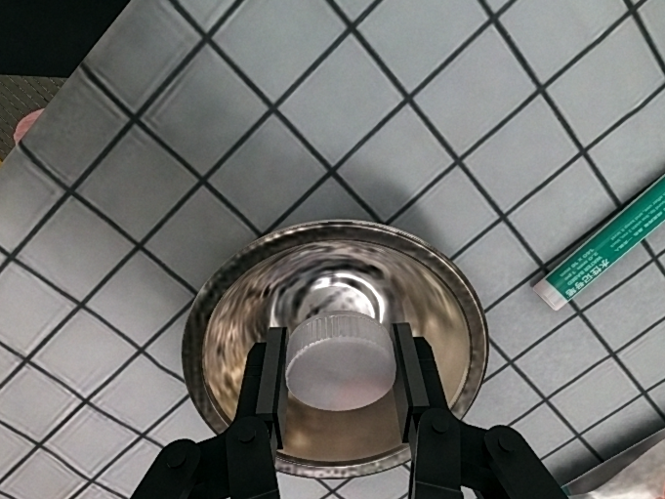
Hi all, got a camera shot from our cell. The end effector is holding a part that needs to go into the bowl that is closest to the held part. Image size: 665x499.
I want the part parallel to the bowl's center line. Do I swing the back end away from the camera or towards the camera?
Towards
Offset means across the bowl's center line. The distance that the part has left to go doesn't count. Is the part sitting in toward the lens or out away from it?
in
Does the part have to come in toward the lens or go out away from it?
out
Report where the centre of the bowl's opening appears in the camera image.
[340, 365]
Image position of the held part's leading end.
[339, 347]
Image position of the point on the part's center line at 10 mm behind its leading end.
[340, 368]
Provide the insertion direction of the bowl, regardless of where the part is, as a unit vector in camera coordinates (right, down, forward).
[-0.06, -0.35, 0.94]
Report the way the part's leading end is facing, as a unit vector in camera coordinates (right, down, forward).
[-0.06, -0.56, 0.83]
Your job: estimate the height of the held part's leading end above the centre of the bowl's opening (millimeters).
13.0 mm
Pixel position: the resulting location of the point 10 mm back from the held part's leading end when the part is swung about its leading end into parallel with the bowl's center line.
[340, 363]
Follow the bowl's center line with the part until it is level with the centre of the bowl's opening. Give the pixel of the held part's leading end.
[338, 329]
